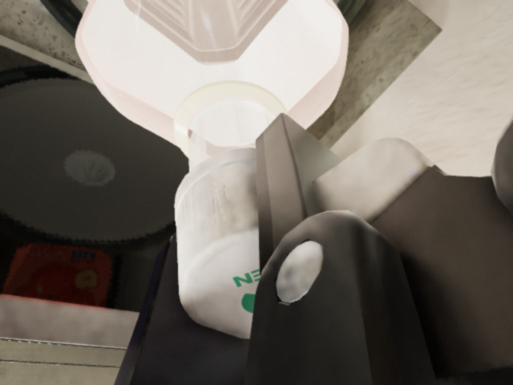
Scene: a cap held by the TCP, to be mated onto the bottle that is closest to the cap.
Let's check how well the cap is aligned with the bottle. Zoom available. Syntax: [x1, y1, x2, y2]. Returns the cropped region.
[120, 80, 370, 330]
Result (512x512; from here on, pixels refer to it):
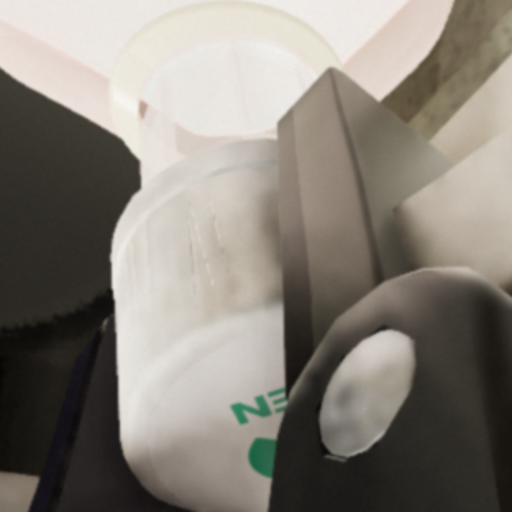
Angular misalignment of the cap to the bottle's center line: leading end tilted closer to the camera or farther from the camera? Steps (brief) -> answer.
Leading end at x=259, y=261
10 mm back along its center line: x=273, y=326
If it were straight, that would be at x=272, y=337
The difference has a component of 9.4 px closer to the camera
At about 5.95 px/mm, that's 9.4 / 5.95 = 1.6 mm
Its tail end leans asin(1.6 / 10) = 9° that way, so its leading end points farther from the camera
Answer: farther
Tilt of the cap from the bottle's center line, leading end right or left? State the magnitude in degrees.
left, 2 degrees
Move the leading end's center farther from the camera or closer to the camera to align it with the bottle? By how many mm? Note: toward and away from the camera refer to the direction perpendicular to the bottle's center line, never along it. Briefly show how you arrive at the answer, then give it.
Leading end at x=259, y=261, bottle at x=252, y=214
Gap along the axis ≈ 8.7 mm
Pushed straight on, it lands at x=250, y=204
Its miss has a component of 10.4 px closer to the camera
Scale that way ≈ 6.06 px/mm
Offset = 10.4 / 6.06 = 1.7 mm
Answer: farther, 1.7 mm
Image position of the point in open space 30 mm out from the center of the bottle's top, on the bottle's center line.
x=292, y=452
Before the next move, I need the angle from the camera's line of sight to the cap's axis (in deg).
40 degrees
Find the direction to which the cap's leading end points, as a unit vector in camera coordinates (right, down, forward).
[-0.16, -0.60, 0.78]
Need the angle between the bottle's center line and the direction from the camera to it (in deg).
46 degrees
